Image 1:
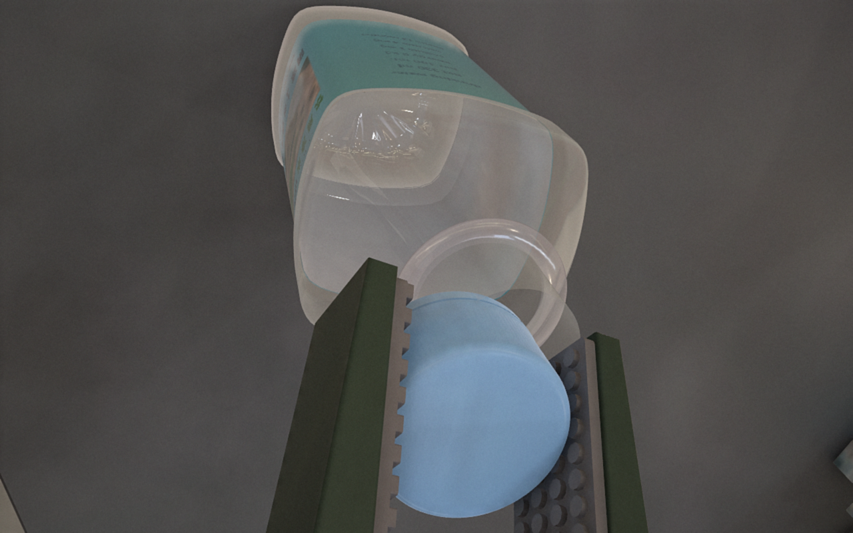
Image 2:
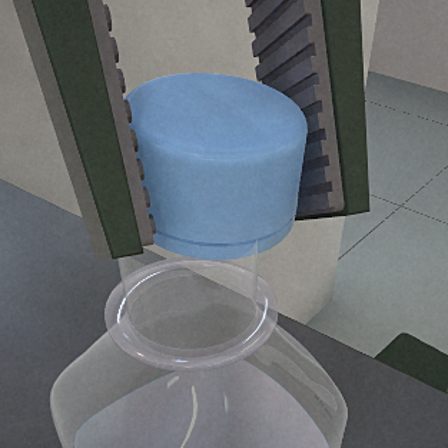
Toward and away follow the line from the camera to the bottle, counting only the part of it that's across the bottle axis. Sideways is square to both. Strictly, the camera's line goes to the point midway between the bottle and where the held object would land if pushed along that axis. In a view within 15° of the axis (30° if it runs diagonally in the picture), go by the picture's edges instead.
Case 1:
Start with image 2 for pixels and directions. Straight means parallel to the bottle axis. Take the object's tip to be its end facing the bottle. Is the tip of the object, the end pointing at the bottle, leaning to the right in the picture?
No

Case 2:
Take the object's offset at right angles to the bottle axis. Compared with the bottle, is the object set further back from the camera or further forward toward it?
Further back

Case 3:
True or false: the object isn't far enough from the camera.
False

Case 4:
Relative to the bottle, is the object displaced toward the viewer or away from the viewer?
Away from the viewer

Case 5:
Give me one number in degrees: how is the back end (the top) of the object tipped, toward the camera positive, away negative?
+3°

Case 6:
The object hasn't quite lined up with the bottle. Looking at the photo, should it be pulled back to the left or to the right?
It should be pulled back to the left.
